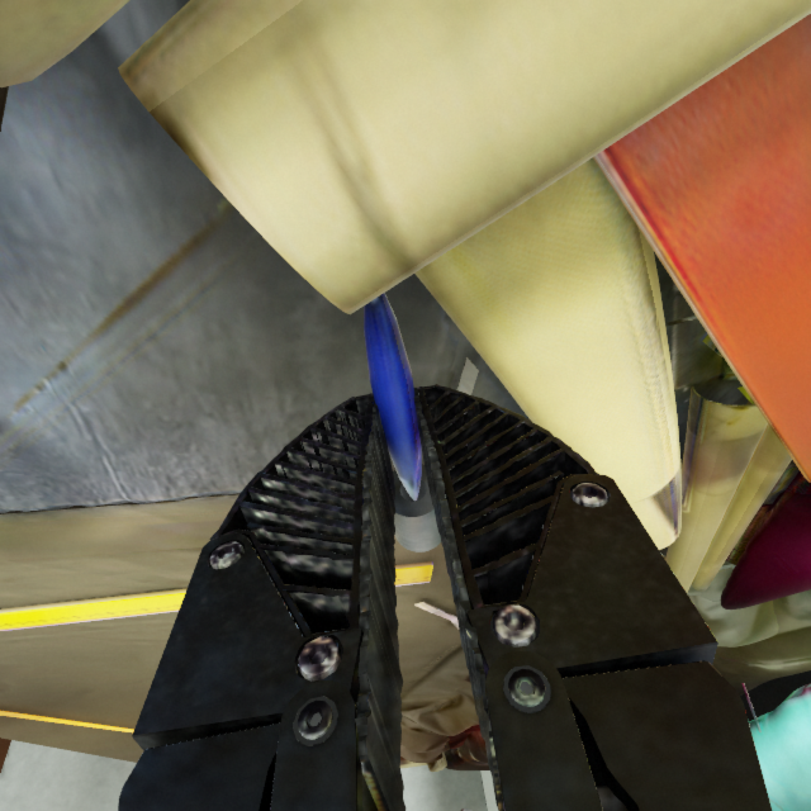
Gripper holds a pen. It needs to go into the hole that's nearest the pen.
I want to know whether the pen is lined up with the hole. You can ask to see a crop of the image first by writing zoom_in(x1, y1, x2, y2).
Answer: zoom_in(330, 420, 460, 550)
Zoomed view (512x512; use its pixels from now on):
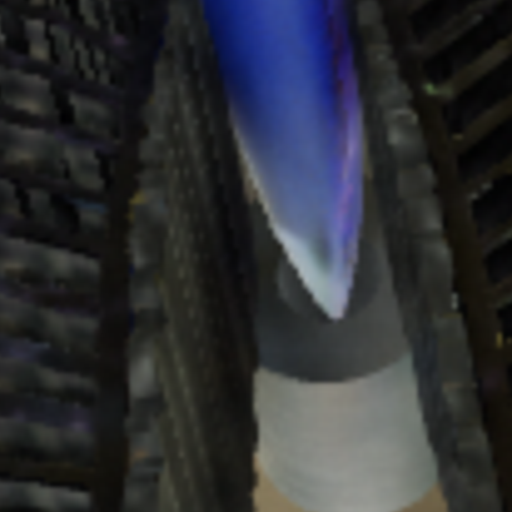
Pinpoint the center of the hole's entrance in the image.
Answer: (329, 273)
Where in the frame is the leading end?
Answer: (336, 312)
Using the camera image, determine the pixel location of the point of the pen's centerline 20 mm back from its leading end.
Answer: (312, 190)
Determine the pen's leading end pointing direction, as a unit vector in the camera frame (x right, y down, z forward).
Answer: [0.10, 0.60, 0.79]
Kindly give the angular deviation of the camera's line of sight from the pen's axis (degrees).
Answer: 26.1
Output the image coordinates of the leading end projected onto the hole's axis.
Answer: (324, 249)
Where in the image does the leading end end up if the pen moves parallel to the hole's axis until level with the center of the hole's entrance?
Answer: (340, 335)
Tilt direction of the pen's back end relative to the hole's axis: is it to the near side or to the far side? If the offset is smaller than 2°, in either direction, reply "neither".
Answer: neither
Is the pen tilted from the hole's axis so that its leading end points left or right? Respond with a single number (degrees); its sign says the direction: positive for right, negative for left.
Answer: 0.3
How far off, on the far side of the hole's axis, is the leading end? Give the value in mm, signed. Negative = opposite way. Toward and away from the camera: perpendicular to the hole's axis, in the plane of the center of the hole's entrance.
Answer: -6
